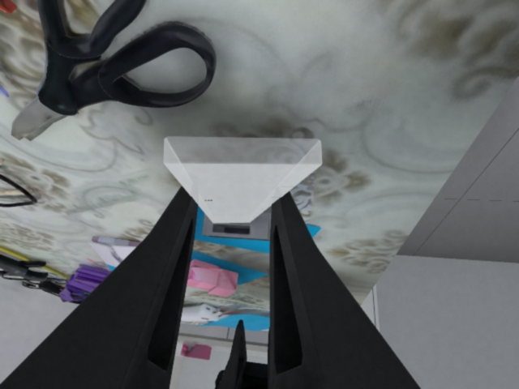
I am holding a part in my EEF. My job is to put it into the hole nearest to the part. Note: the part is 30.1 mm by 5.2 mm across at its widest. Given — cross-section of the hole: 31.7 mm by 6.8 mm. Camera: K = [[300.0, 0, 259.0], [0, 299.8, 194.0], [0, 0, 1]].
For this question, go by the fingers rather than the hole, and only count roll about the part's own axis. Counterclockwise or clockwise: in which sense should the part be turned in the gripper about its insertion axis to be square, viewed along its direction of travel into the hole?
Clockwise
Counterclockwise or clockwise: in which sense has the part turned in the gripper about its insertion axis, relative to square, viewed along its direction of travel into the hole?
Counterclockwise
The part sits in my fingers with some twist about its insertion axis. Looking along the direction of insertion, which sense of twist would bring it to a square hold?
Clockwise
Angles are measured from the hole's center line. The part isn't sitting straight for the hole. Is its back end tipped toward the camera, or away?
Toward
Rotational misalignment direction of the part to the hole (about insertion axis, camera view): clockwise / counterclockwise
counterclockwise
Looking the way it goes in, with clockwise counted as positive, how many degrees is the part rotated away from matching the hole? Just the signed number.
-5
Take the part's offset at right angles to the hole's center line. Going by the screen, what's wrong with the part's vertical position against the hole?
It's high
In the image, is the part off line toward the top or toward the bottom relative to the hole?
Toward the top
